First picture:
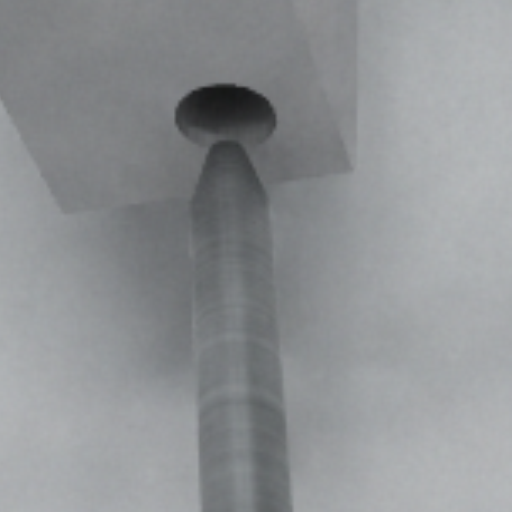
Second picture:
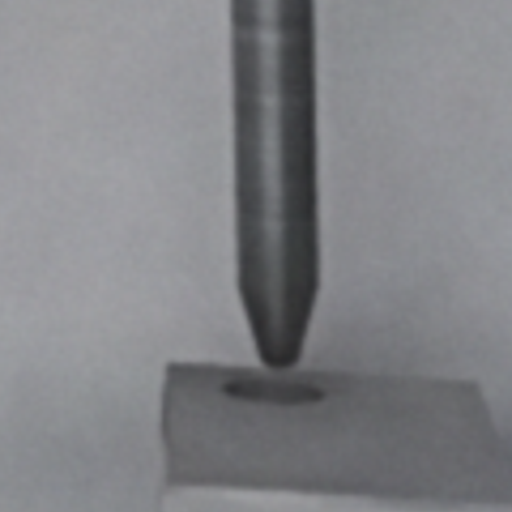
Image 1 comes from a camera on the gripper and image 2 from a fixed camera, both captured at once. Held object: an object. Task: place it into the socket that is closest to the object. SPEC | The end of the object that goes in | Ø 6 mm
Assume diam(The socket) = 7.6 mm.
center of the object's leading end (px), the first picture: [226, 150]
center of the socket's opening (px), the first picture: [225, 118]
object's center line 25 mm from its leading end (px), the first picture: [241, 417]
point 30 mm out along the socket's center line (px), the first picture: [206, 458]
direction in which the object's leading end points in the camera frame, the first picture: [-0.05, -0.78, 0.62]
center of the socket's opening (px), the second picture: [274, 391]
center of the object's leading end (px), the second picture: [280, 364]
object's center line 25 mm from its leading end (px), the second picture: [272, 28]
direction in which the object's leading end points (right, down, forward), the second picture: [0.01, 0.98, 0.18]
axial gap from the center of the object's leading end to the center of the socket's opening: 1.7 mm
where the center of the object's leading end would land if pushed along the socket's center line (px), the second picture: [278, 387]
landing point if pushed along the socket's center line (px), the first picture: [227, 132]
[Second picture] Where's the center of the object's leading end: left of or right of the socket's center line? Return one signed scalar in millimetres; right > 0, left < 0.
0.2
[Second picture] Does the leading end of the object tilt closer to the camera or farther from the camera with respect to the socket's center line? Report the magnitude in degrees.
farther, 2°
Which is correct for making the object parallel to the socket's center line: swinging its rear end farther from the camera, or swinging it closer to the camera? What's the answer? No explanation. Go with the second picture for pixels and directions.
farther
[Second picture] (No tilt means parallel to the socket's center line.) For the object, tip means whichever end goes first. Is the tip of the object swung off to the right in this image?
Yes.
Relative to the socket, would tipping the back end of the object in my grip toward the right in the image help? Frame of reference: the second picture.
Yes
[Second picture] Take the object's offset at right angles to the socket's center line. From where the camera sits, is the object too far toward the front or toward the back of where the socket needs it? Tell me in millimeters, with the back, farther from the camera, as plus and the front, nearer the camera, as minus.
+1.6 mm
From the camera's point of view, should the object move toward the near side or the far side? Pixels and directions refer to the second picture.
Toward the near side.
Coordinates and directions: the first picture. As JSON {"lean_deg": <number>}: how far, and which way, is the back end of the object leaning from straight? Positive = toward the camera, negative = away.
{"lean_deg": 4}
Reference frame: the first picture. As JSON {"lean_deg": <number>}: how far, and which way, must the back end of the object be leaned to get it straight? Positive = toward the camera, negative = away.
{"lean_deg": -4}
